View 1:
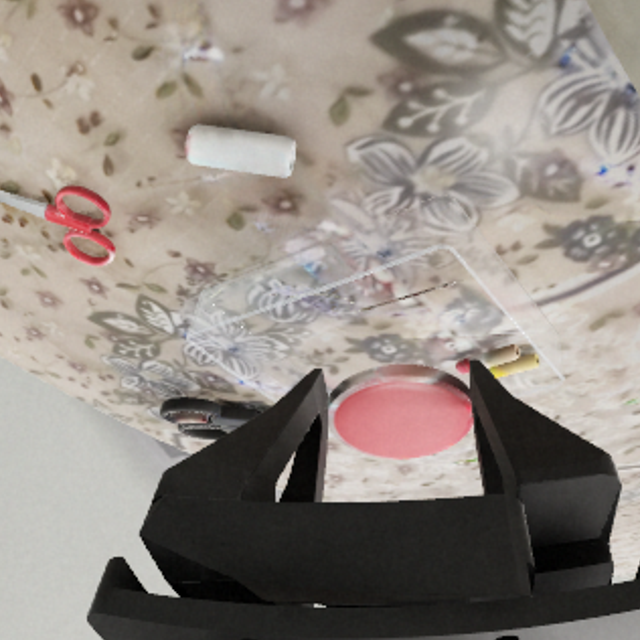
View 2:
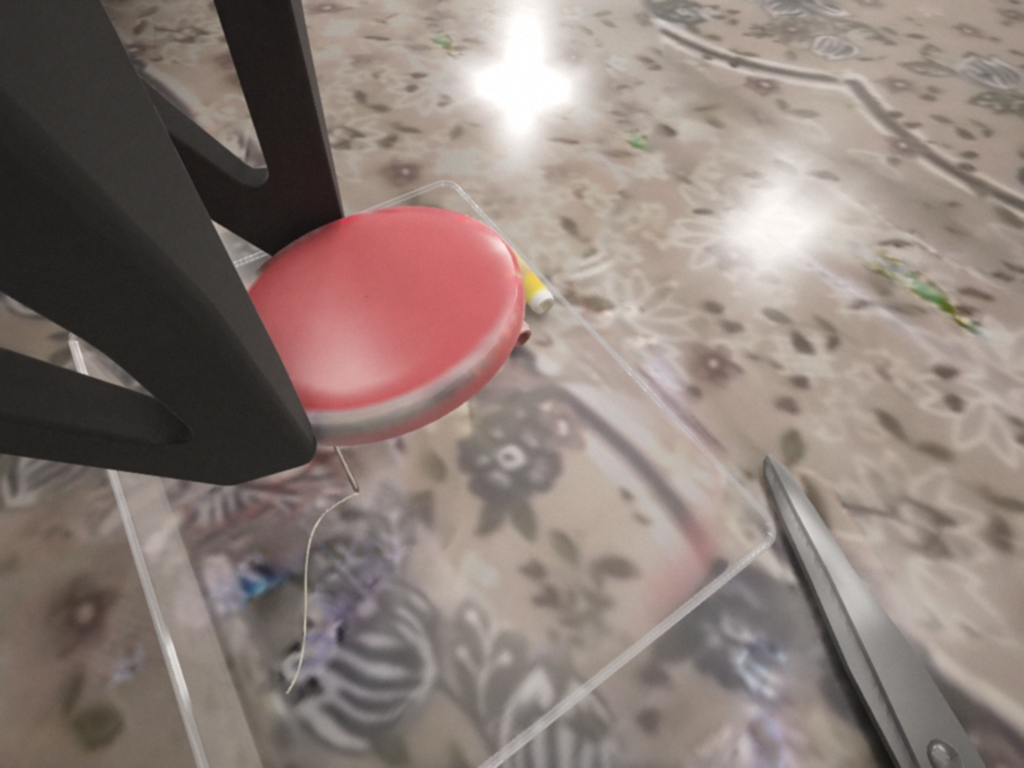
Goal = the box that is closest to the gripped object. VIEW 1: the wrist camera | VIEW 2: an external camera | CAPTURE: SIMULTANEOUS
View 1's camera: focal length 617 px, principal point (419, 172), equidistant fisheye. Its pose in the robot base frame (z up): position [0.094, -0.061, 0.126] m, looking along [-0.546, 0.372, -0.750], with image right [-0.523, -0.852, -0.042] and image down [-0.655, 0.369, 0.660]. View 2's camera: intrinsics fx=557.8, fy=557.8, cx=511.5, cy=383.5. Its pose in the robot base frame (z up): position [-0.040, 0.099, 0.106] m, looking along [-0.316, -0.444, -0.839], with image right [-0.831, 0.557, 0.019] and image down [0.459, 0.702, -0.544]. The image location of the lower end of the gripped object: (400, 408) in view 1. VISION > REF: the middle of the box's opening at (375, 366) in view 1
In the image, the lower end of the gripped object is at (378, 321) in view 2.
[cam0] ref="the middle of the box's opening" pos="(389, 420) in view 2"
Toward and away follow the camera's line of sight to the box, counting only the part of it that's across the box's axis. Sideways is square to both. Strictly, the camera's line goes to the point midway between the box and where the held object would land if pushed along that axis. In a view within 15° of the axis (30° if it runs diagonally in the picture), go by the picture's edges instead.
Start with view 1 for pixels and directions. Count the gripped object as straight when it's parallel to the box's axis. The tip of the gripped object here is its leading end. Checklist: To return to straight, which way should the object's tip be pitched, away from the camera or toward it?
The tip should be pitched 9° toward the camera.
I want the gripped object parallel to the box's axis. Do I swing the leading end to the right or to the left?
Right
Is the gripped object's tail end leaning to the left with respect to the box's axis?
No
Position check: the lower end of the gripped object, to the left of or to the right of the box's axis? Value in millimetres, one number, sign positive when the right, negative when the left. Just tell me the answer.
9.4
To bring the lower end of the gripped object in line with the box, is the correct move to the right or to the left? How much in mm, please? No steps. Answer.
Left, 9.4 mm
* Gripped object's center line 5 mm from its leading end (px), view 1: (401, 421)
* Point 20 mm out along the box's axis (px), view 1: (370, 419)
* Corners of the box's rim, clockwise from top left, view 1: (184, 337), (446, 245), (564, 382), (332, 437)
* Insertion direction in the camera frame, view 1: [0.04, -0.66, 0.75]
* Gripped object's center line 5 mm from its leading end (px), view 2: (367, 299)
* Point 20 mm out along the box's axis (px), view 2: (366, 352)
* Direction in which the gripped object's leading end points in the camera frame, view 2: [0.14, 0.61, 0.78]
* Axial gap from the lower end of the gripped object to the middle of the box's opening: 15.4 mm
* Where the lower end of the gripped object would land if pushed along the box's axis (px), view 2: (393, 375)
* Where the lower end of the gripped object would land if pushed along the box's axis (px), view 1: (403, 367)
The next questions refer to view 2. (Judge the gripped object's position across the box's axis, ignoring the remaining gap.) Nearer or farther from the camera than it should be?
farther
